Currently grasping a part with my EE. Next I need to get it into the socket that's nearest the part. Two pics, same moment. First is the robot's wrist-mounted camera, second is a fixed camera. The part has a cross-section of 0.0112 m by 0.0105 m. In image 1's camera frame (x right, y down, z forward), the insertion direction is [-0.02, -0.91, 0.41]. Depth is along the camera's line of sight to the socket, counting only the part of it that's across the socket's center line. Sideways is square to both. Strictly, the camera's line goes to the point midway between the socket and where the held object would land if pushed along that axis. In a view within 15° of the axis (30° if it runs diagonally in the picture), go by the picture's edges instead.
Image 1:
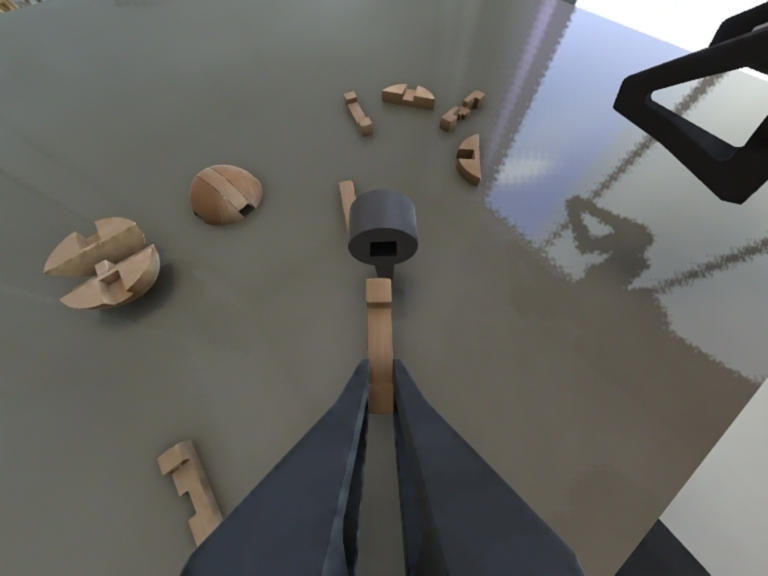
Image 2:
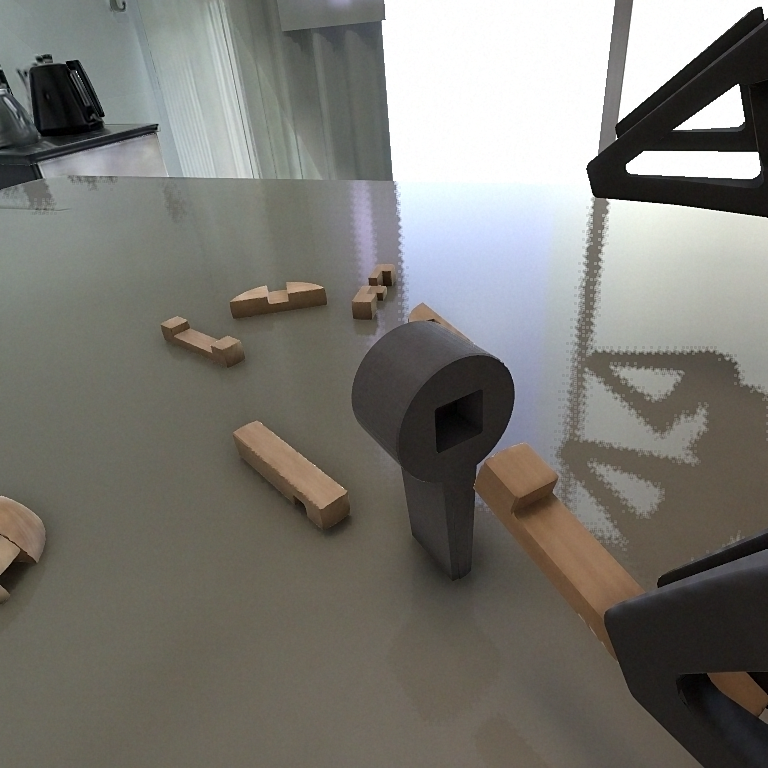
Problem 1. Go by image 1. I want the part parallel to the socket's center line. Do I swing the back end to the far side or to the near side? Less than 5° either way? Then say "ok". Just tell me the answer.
near side

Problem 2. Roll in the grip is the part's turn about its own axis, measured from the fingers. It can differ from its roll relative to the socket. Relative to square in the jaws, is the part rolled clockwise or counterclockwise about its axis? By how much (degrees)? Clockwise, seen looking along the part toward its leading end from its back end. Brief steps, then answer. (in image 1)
Across its leading end, its midline runs from (366, 278) to (390, 278)
Square in the fingers, that would run from (366, 278) to (390, 278)
So it's rolled about 0°
So: 0°

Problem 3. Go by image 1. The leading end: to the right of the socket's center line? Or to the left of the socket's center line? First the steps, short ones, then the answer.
Leading end at (378, 278), socket at (383, 249)
Gap along the axis ≈ 15.8 mm
Pushed straight in, it lands at (378, 249)
Its miss has a component of 5.0 px left
Scale that way ≈ 2.03 px/mm
Offset = 5.0 / 2.03 = 2.5 mm
So: left

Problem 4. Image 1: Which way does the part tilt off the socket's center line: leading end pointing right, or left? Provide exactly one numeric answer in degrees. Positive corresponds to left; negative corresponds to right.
0

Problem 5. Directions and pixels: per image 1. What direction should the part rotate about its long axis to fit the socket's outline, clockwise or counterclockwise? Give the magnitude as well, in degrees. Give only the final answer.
3° counterclockwise

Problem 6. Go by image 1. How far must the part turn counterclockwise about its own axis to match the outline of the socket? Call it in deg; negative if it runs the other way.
3

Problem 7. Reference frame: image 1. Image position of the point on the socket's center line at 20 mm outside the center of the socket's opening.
(384, 286)

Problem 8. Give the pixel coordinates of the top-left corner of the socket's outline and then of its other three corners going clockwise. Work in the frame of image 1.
(367, 242), (397, 241), (396, 255), (370, 256)

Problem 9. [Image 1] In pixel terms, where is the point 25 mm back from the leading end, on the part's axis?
(379, 332)

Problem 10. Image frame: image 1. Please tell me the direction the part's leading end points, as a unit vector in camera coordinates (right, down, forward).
[-0.03, -0.99, 0.17]

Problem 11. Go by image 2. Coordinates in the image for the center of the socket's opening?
(459, 421)

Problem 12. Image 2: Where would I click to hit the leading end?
(495, 461)

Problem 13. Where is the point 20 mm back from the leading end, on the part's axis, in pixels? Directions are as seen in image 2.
(562, 535)

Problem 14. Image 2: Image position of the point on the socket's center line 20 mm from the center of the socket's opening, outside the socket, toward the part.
(518, 467)

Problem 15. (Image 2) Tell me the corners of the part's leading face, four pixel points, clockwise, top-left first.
(480, 455), (522, 436), (510, 467), (470, 486)

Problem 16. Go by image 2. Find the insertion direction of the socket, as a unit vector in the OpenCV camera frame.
[-0.51, -0.42, 0.75]

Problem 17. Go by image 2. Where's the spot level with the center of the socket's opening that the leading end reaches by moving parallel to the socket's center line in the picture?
(451, 425)

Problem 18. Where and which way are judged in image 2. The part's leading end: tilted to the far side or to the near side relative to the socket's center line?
near side

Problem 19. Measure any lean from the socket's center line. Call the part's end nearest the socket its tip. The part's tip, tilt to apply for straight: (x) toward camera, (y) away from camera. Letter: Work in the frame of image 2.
y
